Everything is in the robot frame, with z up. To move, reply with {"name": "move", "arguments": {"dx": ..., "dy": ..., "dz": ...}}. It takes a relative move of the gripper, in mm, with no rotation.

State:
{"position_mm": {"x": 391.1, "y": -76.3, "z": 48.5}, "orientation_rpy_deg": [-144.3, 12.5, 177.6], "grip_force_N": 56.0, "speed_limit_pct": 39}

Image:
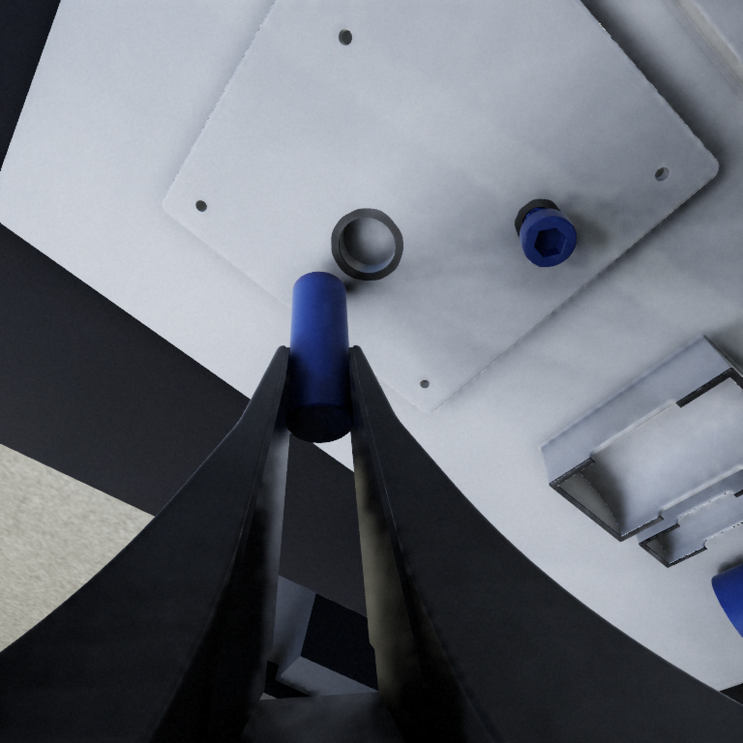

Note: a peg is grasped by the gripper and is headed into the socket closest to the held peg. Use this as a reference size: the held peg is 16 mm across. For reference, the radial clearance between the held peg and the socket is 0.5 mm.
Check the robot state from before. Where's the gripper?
{"x": 391.1, "y": -76.3, "z": 48.5}
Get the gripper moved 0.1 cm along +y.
{"name": "move", "arguments": {"dx": 0.0, "dy": 1.0, "dz": 0.0}}
